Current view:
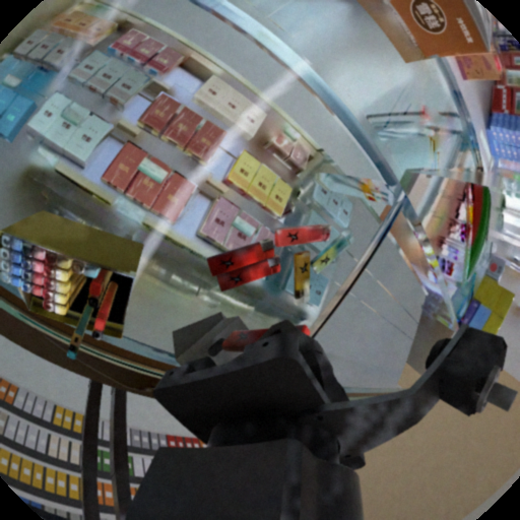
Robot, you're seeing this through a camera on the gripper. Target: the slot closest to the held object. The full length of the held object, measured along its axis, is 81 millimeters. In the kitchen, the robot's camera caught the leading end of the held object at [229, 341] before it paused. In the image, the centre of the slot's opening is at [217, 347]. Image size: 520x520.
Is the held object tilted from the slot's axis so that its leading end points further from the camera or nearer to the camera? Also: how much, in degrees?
nearer, 14.8 degrees
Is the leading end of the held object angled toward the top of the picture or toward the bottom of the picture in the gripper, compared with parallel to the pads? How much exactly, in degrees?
up, 0.8 degrees
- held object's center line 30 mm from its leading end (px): [252, 340]
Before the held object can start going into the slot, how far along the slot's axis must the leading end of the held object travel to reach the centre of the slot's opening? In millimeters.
Can't tell exactly at this size: about 23 to 49 mm. A closer look would settle it.
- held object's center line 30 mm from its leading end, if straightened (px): [245, 341]
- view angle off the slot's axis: 21.6 degrees
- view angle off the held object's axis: 39.3 degrees
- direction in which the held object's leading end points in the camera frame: [-0.73, 0.25, 0.64]
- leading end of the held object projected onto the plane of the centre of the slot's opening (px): [217, 340]
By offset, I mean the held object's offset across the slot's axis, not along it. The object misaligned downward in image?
No
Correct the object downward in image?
Yes
